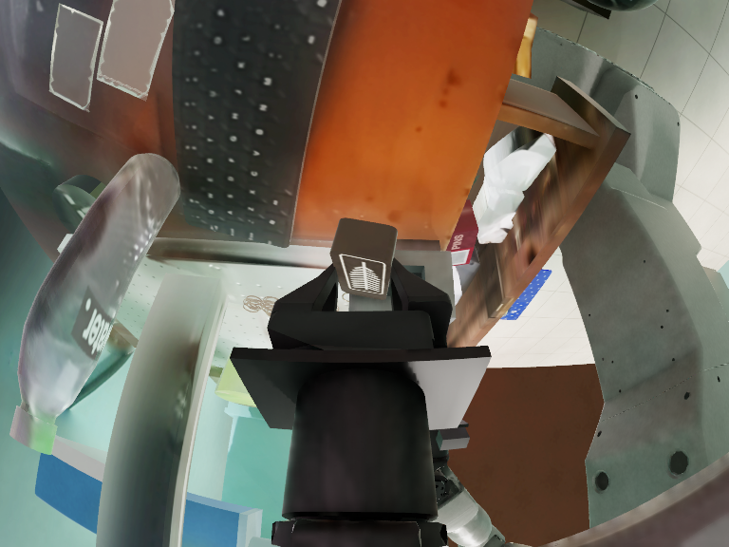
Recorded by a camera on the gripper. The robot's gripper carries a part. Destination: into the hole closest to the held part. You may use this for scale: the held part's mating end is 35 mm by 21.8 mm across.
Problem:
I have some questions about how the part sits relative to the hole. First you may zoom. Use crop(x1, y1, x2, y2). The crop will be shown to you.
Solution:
crop(290, 210, 490, 410)
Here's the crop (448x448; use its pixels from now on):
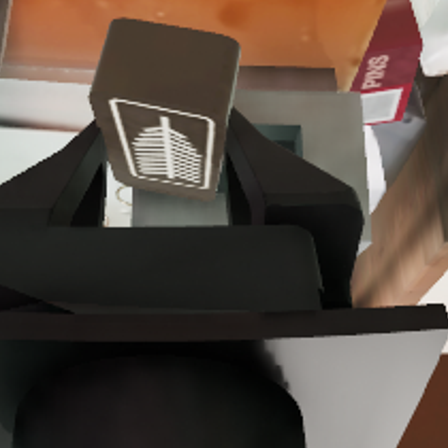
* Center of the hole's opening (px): (247,157)
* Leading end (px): (171,164)
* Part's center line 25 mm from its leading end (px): (168,137)
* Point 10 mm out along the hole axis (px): (250,147)
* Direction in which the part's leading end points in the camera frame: [0.04, 0.37, 0.93]
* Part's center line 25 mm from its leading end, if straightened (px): (170,138)
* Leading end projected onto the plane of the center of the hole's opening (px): (171,166)
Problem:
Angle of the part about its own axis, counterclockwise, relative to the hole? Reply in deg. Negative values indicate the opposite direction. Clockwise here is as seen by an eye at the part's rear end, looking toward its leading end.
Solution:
-11
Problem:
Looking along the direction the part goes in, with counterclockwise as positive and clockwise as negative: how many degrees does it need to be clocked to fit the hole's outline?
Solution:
11°
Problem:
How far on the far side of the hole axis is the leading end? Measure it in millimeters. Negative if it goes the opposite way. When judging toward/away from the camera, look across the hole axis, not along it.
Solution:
-5.9
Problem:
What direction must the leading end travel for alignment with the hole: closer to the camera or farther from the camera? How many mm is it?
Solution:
5.9 mm farther
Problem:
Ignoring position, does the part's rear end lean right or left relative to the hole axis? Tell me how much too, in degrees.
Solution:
1° left
